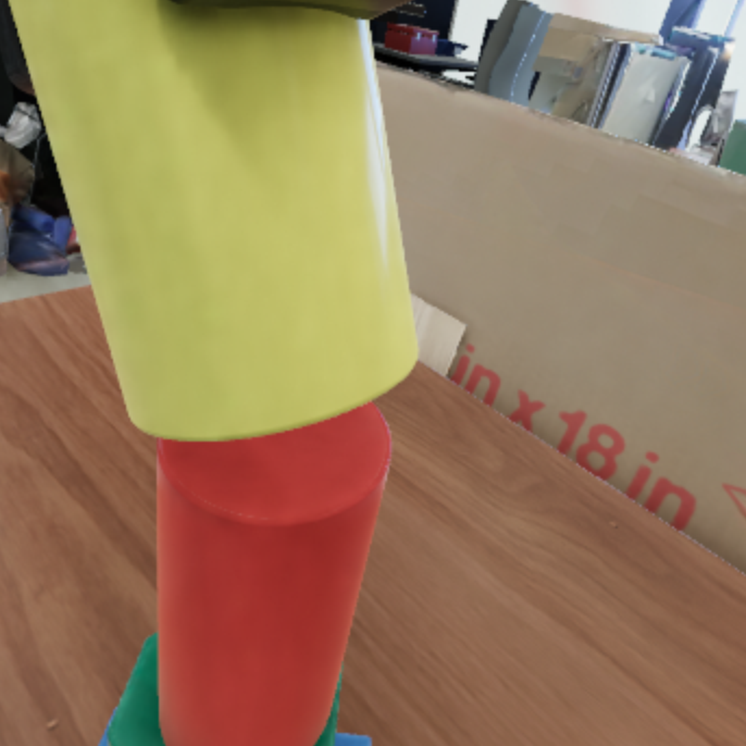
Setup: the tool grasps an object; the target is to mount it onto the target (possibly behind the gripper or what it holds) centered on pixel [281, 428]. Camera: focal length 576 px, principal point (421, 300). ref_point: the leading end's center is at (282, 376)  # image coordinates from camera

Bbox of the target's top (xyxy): [156, 362, 392, 520]
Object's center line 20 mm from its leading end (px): (244, 189)
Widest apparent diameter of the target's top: 237 px
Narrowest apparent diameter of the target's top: 157 px
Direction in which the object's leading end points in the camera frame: [0.13, 0.96, 0.23]
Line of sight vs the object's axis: 72°
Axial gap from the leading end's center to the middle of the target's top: 14.4 mm
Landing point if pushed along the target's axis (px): (271, 474)
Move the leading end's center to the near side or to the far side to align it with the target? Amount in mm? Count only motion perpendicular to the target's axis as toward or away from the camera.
8.2 mm to the far side
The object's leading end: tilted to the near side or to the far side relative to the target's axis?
Near side
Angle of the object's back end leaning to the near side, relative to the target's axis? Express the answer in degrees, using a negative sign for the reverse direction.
-17
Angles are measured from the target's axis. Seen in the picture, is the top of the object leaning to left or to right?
left
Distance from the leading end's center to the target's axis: 8.3 mm
